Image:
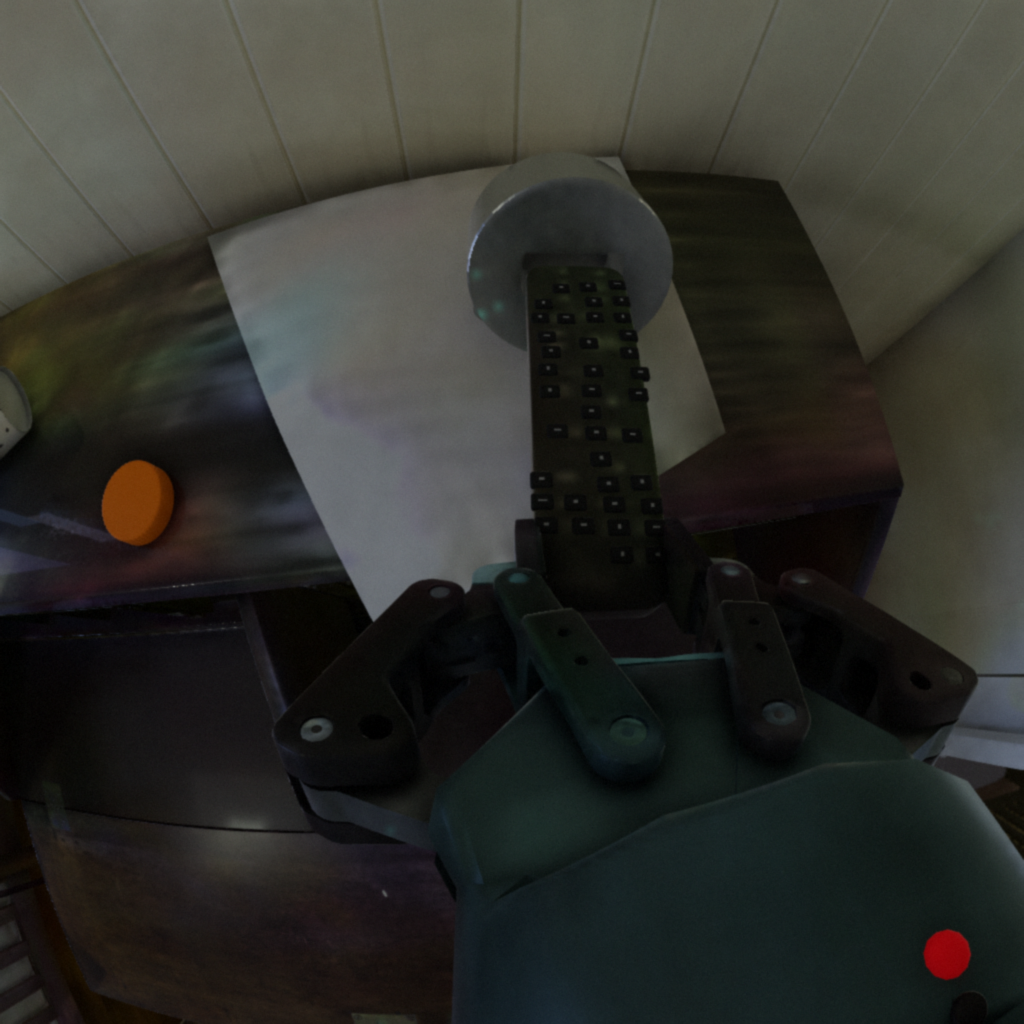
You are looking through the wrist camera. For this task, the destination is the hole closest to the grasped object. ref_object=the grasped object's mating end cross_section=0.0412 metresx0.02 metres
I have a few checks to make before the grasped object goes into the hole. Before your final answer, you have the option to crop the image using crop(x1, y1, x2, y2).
crop(360, 130, 760, 530)
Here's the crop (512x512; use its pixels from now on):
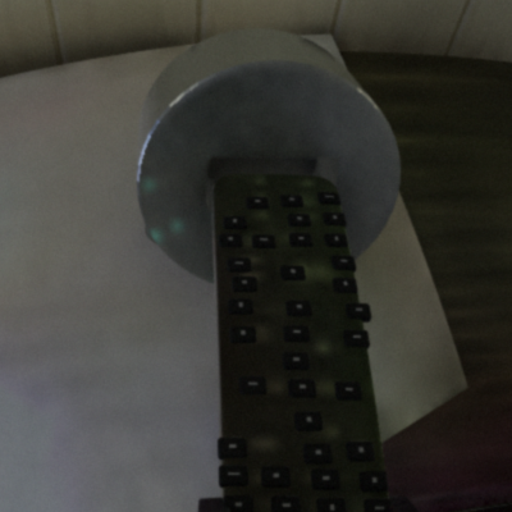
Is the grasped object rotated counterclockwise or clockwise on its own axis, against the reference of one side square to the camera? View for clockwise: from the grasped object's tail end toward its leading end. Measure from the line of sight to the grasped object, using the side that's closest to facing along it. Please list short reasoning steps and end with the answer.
Across its leading end, its midline runs from (221, 191) to (322, 193)
Square to the camera, that would run from (221, 197) to (322, 187)
So it's rolled about 10° clockwise
So: clockwise
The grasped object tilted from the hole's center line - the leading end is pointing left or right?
right
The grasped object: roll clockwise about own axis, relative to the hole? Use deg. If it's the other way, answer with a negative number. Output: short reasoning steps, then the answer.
Across its leading end, its midline runs from (221, 191) to (322, 193)
Matched to the hole, that would run from (221, 190) to (322, 193)
So it's rolled about 1° counterclockwise
So: -1
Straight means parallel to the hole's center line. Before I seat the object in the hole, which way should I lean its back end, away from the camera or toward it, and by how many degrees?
Toward the camera, by 14 degrees.
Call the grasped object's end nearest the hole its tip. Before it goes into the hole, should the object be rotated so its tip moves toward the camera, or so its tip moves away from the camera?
It should be rotated so its tip moves away from the camera.
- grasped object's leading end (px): (272, 191)
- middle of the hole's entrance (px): (272, 186)
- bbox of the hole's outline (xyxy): [206, 155, 339, 216]
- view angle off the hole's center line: 28°
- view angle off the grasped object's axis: 43°
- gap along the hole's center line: 3.7 mm
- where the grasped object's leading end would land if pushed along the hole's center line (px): (270, 186)
